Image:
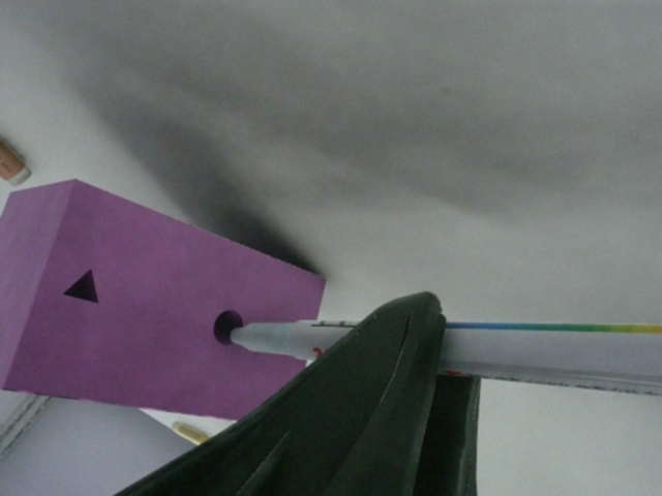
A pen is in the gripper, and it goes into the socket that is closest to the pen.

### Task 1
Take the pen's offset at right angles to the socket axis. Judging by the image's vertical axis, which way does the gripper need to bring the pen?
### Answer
Up

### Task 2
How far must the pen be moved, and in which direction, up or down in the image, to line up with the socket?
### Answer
2.3 mm up

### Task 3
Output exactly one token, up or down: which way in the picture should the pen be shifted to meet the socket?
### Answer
up

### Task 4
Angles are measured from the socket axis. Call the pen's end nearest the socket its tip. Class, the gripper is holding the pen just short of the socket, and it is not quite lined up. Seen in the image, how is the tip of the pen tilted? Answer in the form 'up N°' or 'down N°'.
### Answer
down 5°

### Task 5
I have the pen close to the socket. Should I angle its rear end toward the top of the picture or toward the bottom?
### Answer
Bottom
